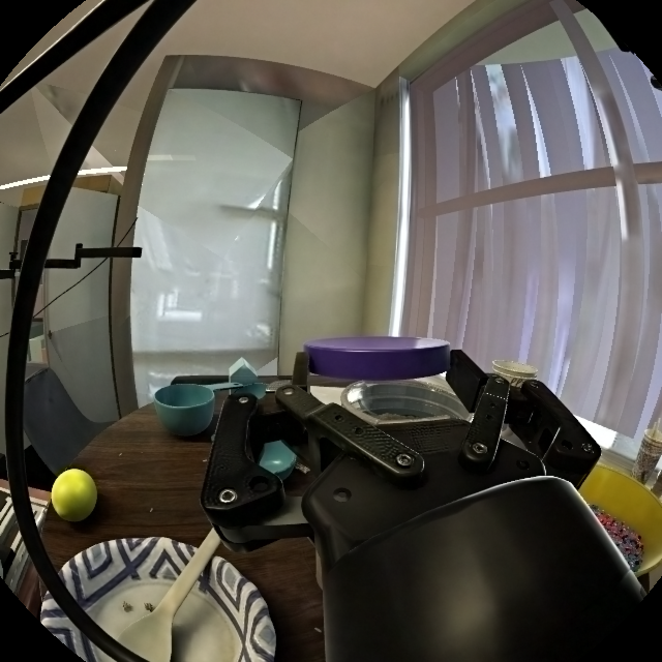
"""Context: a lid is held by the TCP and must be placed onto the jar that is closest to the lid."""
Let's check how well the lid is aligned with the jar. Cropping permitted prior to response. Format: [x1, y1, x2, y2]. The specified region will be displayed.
[250, 270, 560, 580]
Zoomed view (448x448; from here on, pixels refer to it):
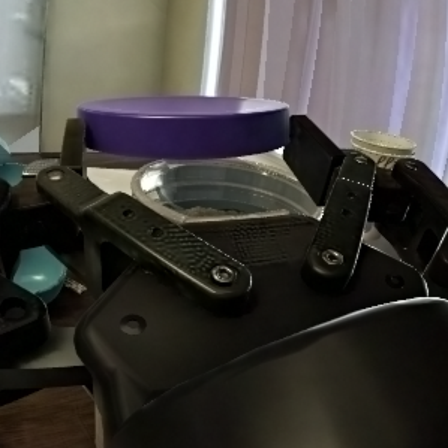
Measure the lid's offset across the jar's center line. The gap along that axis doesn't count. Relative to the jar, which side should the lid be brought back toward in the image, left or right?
Right
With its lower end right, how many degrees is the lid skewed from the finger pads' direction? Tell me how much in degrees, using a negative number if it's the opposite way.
0.3
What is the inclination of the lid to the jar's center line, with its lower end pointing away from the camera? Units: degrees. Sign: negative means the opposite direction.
-3.8
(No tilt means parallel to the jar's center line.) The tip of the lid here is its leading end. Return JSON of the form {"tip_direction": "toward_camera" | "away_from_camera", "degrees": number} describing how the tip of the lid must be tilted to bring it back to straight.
{"tip_direction": "away_from_camera", "degrees": 3.8}
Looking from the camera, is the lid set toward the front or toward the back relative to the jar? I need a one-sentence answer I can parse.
It is set toward the back.
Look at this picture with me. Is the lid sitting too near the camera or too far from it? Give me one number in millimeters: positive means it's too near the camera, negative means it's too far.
-4.9 mm
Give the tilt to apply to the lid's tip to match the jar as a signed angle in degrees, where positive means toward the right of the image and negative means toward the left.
-6.7°
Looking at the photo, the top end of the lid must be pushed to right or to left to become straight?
right
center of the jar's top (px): (231, 184)
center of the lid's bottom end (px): (182, 135)
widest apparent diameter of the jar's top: 191 px
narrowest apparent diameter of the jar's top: 68 px
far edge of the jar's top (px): (229, 157)
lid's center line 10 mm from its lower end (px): (182, 113)
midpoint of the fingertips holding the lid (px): (184, 124)
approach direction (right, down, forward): [-0.09, 0.99, 0.14]
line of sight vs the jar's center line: 70.3 deg
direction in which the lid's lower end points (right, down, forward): [0.01, 1.00, 0.05]
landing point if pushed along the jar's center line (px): (177, 173)
